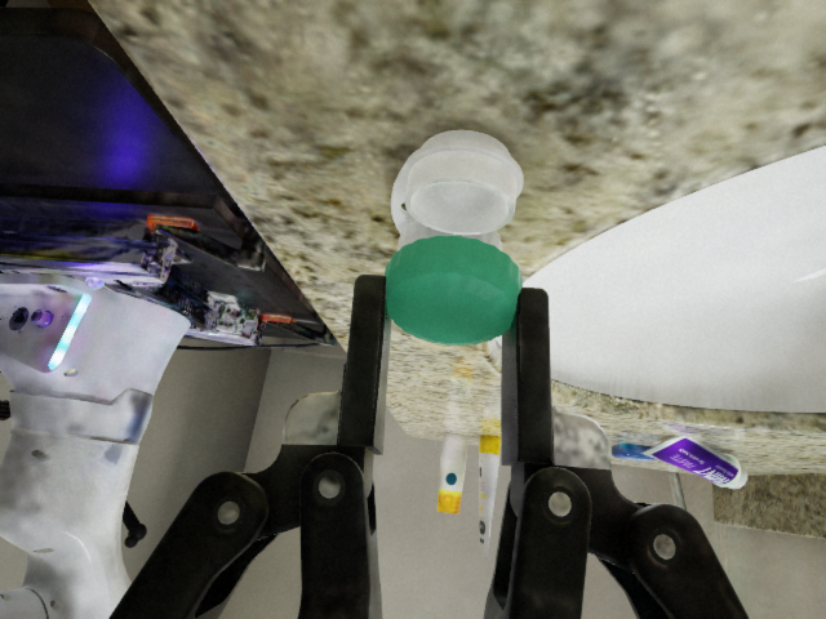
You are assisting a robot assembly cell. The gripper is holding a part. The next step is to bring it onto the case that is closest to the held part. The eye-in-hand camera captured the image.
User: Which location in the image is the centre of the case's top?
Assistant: [458, 209]

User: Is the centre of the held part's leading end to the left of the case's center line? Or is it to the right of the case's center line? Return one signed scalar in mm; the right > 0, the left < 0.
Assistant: 1

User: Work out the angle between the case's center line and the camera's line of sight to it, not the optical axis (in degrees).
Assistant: 60°

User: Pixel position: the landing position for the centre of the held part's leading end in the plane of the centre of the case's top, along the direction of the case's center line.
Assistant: [461, 209]

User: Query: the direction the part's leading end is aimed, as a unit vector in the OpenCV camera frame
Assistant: [0.13, -0.82, 0.56]

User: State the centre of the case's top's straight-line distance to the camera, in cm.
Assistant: 12.8 cm

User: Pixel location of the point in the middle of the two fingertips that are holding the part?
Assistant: [450, 293]

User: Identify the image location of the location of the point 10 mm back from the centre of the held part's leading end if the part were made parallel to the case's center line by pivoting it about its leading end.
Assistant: [448, 321]

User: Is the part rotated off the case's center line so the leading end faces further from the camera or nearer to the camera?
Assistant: Further

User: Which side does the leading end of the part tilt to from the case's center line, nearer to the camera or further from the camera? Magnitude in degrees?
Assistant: Further, 15°

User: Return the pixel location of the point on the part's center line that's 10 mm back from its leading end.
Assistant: [449, 316]

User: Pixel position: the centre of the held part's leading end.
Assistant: [452, 281]
